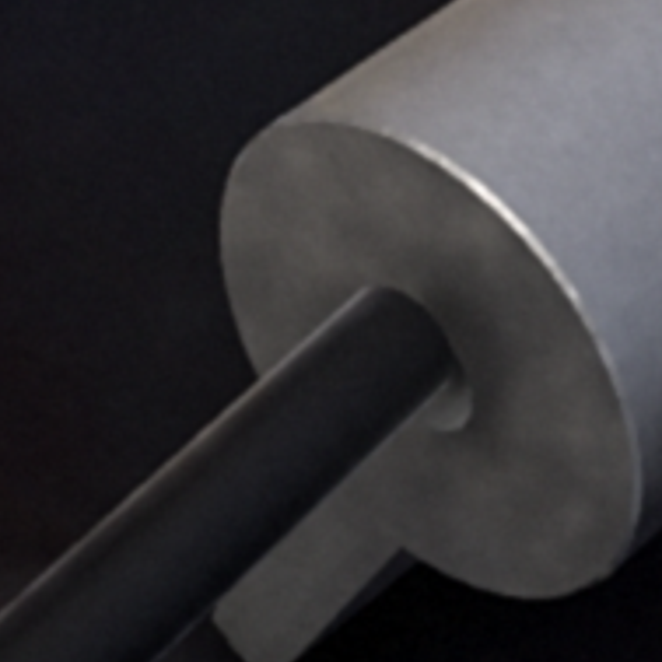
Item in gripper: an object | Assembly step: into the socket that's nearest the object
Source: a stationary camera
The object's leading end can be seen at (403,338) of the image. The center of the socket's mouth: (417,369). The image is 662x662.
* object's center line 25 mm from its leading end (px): (239,488)
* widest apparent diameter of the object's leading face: 127 px
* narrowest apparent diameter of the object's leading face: 72 px
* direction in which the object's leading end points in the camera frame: [0.61, -0.61, 0.51]
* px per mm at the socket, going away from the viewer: 5.4
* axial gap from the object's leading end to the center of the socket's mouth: 5.7 mm
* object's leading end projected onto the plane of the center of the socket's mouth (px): (442,309)

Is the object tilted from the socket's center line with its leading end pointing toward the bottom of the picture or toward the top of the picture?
up

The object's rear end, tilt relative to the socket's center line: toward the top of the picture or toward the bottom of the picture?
down

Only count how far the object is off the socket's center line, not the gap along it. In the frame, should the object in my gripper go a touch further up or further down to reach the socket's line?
down

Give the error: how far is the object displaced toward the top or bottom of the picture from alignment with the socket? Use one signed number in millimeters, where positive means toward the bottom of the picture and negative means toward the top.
-3.2 mm

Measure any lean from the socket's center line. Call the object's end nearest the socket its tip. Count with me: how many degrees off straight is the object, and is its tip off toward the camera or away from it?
2 degrees, away from the camera.

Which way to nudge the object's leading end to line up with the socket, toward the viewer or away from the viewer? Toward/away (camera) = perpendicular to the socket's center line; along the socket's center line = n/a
away

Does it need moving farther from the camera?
Yes.
